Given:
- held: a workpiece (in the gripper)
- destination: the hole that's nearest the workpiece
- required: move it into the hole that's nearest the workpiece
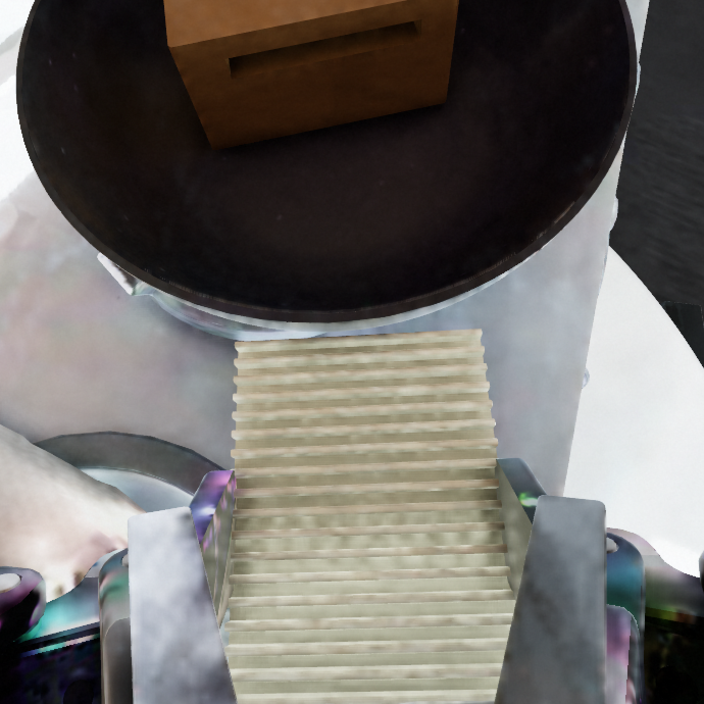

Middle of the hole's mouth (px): (325, 49)
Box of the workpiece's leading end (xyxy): [234, 327, 481, 349]
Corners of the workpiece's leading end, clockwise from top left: (234, 341), (481, 327), (478, 336), (240, 349)
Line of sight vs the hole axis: 52°
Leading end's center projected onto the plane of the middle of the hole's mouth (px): (295, 54)

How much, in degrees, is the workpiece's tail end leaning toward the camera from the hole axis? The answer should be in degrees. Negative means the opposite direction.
0

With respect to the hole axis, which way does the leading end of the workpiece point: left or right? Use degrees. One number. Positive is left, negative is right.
-9

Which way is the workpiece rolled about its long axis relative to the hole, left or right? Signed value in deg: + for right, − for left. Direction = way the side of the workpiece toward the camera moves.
-1
